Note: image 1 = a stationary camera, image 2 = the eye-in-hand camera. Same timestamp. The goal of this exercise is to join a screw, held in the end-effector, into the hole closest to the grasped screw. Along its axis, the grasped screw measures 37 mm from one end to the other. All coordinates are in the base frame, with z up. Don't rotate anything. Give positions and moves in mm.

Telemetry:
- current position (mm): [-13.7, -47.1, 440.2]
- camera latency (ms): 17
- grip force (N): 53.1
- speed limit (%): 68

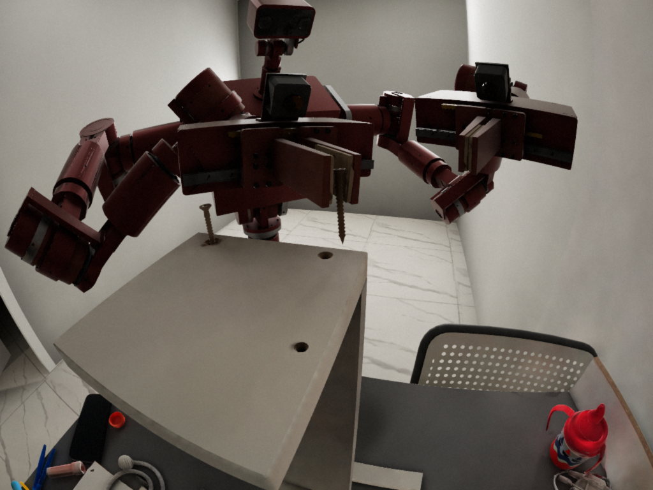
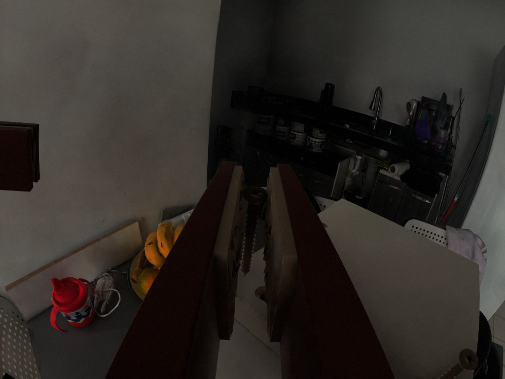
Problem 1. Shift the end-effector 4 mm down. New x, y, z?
[-13.7, -47.1, 436.2]
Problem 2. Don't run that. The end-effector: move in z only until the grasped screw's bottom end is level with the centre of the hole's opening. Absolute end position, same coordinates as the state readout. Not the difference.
[-13.7, -47.1, 435.1]
